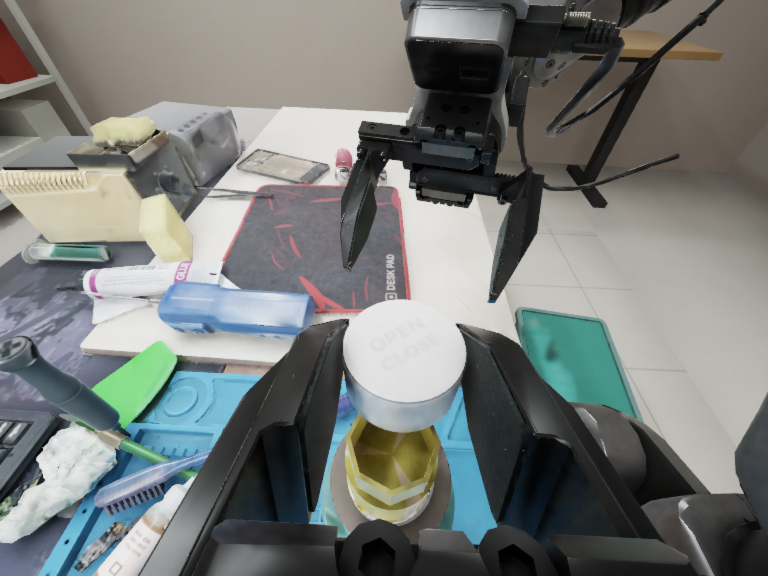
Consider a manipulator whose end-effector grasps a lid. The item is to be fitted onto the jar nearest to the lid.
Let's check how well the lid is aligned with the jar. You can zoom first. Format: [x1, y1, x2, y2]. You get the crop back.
[280, 276, 580, 576]
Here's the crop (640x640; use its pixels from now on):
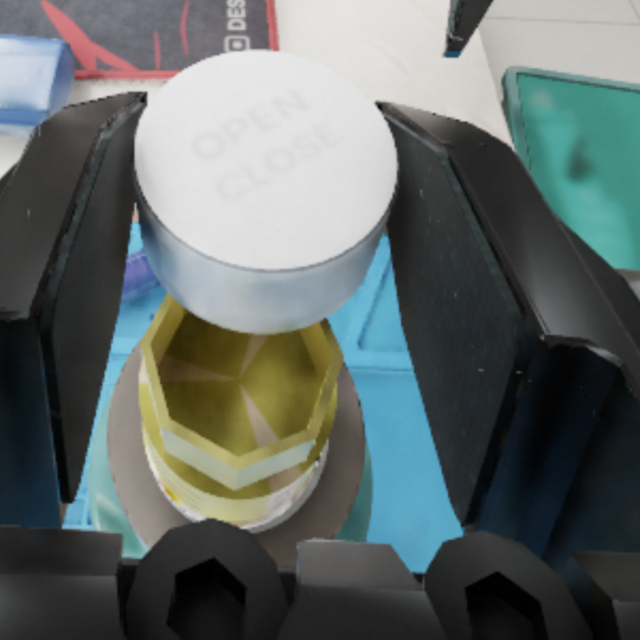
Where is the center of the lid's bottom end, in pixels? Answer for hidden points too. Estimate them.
(257, 213)
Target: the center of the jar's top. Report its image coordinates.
(241, 349)
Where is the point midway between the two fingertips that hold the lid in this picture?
(259, 109)
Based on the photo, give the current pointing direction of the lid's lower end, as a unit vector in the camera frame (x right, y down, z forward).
[-0.02, 0.72, 0.70]
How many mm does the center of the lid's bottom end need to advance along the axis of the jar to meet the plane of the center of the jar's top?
16.2 mm
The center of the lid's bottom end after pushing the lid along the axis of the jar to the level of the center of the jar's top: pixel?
(251, 261)
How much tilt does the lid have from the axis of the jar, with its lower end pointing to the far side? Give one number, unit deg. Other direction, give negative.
-1.7
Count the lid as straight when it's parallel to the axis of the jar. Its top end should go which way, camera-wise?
Toward the camera.
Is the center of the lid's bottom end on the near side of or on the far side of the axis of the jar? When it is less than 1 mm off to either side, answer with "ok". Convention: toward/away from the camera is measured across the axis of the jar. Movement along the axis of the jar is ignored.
Far side
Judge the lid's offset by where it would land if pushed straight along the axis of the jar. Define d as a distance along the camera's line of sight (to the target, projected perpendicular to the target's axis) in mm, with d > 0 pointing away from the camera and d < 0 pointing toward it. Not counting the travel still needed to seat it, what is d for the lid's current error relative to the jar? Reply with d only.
13.8
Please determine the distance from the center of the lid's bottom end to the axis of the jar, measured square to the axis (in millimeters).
13.8 mm
